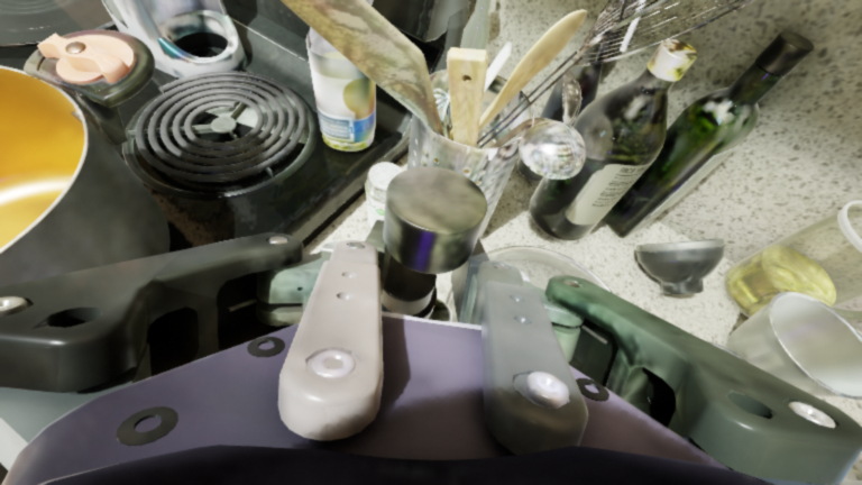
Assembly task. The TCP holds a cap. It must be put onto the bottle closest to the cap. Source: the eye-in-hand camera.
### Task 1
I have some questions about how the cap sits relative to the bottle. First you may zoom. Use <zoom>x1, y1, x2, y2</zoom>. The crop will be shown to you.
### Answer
<zoom>300, 140, 540, 380</zoom>
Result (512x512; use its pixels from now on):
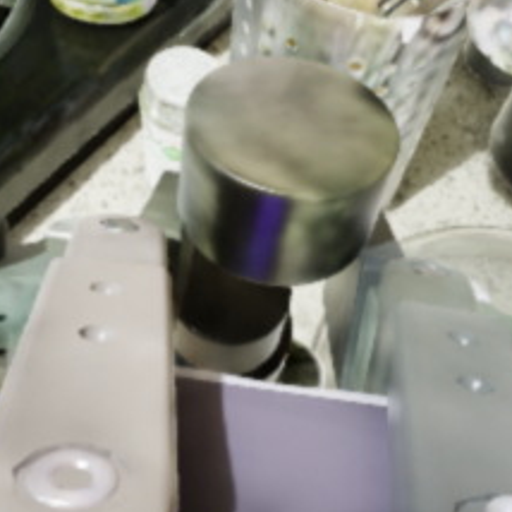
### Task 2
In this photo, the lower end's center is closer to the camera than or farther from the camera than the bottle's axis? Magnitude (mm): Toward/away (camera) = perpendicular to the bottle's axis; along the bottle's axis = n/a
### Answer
closer, 4.9 mm
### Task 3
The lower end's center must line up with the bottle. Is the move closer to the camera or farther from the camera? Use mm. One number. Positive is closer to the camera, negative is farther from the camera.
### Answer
-4.9
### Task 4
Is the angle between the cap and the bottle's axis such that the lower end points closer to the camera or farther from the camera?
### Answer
closer
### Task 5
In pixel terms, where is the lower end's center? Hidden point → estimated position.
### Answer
[274, 213]
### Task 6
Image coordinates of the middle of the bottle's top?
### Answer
[231, 286]
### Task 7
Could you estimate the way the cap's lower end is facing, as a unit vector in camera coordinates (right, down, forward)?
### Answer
[-0.15, 0.68, 0.72]
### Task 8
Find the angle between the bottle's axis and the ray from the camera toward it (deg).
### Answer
27.0°
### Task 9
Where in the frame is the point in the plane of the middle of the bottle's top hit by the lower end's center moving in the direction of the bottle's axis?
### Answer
[251, 313]
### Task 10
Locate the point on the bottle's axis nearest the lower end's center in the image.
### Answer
[248, 181]
